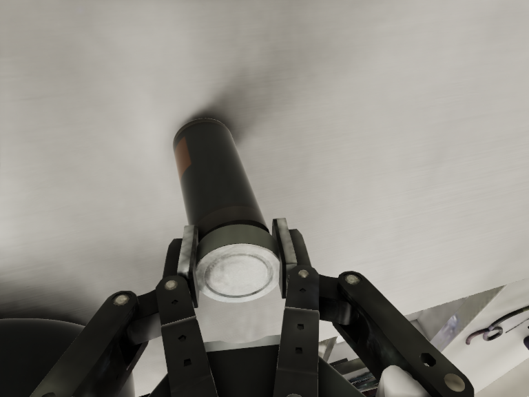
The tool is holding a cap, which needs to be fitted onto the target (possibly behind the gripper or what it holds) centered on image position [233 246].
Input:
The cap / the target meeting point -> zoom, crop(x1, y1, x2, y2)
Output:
crop(150, 170, 290, 310)
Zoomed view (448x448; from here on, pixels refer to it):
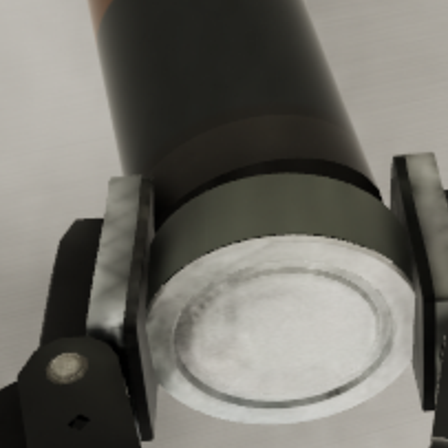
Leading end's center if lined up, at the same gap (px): (281, 295)
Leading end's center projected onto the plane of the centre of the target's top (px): (263, 219)
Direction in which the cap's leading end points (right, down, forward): [-0.12, -0.62, 0.77]

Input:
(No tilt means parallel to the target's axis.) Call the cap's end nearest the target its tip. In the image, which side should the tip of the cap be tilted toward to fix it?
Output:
Left

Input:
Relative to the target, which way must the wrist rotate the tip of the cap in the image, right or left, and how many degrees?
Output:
Left, 9 degrees
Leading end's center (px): (279, 271)
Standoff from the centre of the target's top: 10.3 mm

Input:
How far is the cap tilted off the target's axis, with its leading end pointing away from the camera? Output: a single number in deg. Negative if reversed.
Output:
9
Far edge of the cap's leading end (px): (300, 354)
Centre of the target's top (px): (266, 242)

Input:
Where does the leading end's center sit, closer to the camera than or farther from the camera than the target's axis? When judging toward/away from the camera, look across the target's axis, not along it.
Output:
Closer

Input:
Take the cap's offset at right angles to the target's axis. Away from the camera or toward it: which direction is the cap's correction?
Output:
Away from the camera.
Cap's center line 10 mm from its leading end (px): (283, 323)
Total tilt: 13°
